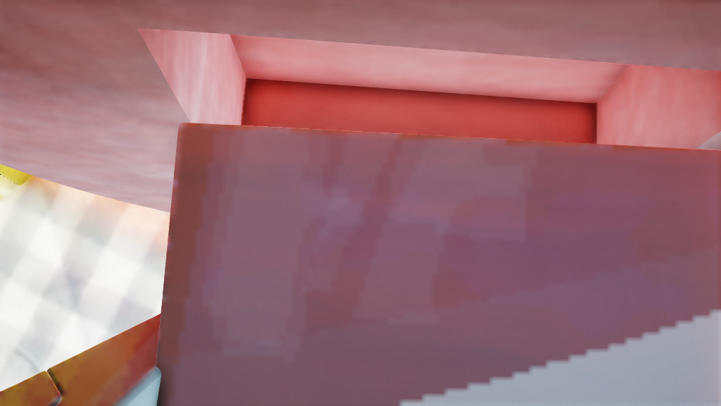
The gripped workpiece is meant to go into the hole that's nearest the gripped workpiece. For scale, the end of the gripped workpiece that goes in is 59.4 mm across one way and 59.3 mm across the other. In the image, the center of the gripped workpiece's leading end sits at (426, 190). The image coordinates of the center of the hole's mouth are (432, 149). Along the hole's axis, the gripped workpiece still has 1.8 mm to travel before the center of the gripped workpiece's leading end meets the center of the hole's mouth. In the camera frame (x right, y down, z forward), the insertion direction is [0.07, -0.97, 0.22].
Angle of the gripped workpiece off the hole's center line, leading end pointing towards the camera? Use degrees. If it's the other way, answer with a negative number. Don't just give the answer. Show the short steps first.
If it were straight, the gripped workpiece would be seen about 76° from end-on
It's seen about 78° from end-on
Its tail end leans 78 - 76 = 2° away from the camera, so its leading end points towards the camera
Answer: 2

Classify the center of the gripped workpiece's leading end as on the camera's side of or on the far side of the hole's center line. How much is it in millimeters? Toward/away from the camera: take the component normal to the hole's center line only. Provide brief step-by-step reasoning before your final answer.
Leading end at (426, 190), hole at (432, 149)
Gap along the axis ≈ 1.8 mm
Pushed straight in, it lands at (427, 178)
Its miss has a component of 28.3 px away from the camera
Scale that way ≈ 2.05 px/mm
Offset = 28.3 / 2.05 = 13.8 mm
Answer: 13.8 mm to the far side

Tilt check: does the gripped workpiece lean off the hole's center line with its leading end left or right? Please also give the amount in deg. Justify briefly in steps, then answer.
Leading end at (426, 190)
20 mm back along its center line: (422, 330)
If it were straight, that would be at (419, 330)
The difference has a component of 2.7 px right
At about 7.24 px/mm, that's 2.7 / 7.24 = 0.4 mm
Its tail end leans asin(0.4 / 20) = 1° that way, so its leading end points left
Answer: 1° left

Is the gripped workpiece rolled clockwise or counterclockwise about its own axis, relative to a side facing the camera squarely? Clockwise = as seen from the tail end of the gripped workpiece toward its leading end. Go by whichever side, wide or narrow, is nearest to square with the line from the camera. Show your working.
Across its leading end, its midline runs from (221, 179) to (632, 200)
Square to the camera, that would run from (224, 183) to (638, 197)
So it's rolled about 5° clockwise
Answer: clockwise

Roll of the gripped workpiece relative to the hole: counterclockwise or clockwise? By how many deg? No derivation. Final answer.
0°

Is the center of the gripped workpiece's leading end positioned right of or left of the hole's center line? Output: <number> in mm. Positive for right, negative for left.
-0.5

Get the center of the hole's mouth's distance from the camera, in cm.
9.8 cm

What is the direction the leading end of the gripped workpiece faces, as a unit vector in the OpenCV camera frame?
[0.05, -0.98, 0.18]
